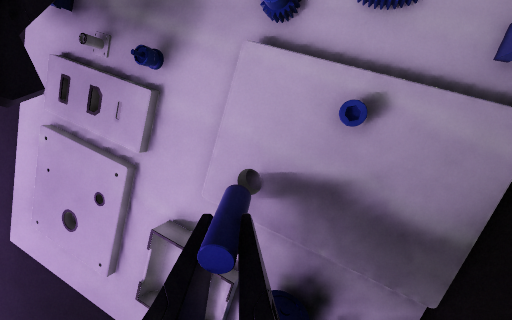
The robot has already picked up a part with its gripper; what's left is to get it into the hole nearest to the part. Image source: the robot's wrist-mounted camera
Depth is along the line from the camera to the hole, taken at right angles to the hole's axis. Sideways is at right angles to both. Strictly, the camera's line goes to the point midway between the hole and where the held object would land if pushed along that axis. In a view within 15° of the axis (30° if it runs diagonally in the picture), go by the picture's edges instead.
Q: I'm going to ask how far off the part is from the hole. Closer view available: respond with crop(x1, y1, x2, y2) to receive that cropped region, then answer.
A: crop(140, 130, 290, 280)
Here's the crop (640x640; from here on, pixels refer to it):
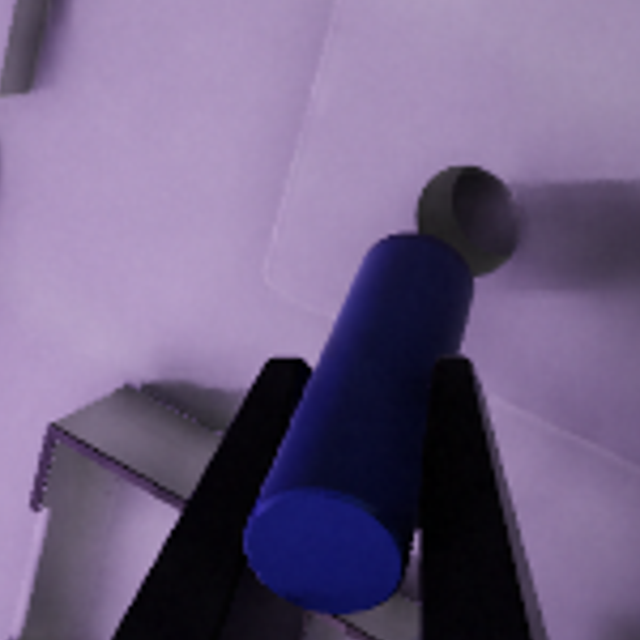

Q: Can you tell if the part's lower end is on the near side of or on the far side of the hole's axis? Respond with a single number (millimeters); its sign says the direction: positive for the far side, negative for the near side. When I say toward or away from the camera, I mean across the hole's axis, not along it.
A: +3.4

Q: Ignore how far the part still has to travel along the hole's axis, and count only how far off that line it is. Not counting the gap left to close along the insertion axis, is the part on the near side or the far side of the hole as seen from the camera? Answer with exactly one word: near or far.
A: far

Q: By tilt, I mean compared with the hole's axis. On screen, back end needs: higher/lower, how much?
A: Higher, 21.3°

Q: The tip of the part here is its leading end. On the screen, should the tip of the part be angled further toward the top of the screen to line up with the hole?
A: No

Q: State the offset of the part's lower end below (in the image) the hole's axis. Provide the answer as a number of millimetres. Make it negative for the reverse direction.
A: +3.8

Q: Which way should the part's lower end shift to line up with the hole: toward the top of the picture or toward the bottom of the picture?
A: Up

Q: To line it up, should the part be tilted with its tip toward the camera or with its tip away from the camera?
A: Tilt it 2.9° with its tip toward the camera.

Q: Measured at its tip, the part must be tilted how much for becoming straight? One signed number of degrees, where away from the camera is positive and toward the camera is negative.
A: -2.9°

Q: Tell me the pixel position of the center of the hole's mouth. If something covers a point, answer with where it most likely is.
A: (467,221)

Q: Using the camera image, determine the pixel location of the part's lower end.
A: (416,281)

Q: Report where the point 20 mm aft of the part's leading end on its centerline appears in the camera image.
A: (386,371)

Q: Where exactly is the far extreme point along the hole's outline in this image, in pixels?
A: (423,246)

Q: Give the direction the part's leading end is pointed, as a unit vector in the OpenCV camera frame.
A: [0.12, -0.41, 0.91]

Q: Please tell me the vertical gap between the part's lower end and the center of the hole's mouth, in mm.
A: 16.1

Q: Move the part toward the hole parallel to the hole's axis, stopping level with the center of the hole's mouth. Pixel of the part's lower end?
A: (462,254)

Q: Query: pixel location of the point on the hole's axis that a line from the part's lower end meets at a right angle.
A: (422,245)
